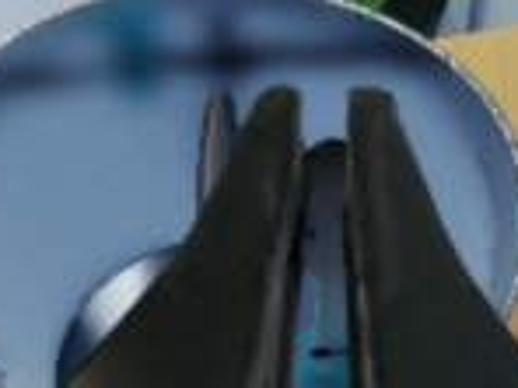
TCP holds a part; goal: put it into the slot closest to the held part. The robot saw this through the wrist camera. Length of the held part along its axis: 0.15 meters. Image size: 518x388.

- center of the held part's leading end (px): [341, 344]
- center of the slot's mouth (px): [333, 349]
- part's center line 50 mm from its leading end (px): [340, 309]
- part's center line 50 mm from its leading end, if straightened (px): [357, 225]
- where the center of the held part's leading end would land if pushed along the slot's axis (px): [341, 348]
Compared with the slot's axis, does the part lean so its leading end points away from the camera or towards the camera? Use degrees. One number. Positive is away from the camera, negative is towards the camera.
28
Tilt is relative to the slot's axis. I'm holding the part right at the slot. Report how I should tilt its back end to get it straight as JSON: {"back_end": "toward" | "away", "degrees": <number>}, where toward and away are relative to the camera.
{"back_end": "away", "degrees": 28}
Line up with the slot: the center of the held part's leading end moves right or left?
left
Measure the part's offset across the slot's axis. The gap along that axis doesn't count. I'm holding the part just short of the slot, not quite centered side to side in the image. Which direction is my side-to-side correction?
Leftward.
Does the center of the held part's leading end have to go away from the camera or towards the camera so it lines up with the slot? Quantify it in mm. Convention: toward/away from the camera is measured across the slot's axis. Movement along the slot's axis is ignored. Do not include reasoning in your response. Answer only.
0 mm
